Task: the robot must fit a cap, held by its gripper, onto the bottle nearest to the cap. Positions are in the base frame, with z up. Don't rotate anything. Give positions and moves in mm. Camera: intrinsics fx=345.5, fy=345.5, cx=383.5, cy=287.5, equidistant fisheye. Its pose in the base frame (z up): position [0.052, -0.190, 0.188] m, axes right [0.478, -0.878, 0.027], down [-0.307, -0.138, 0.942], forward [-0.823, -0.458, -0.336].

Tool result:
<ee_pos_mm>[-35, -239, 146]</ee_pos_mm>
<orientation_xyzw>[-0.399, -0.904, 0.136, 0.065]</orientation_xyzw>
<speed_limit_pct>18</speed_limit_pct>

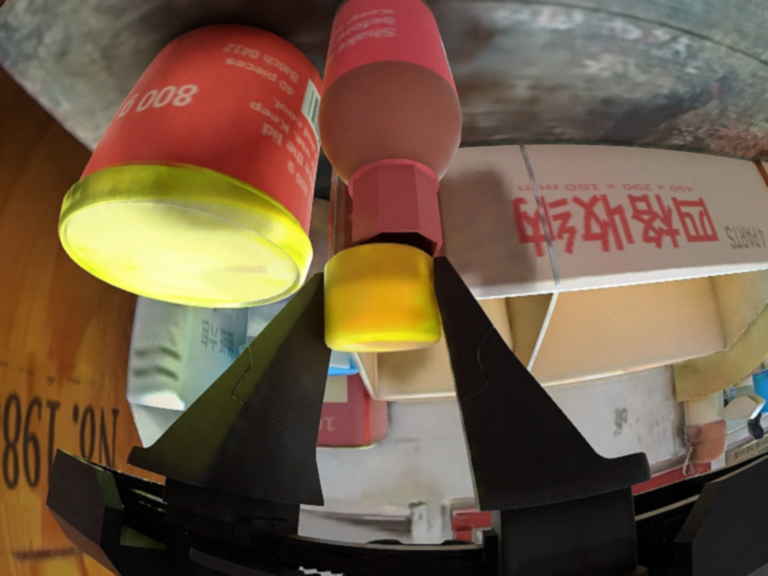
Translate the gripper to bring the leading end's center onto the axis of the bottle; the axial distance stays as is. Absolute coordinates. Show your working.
Now at [-35, -239, 146]
Move by [5, -3, 0]
x: -35 + 5 = -30
y: -239 - 3 = -242
z: 146 + 0 = 146
Answer: [-30, -242, 146]
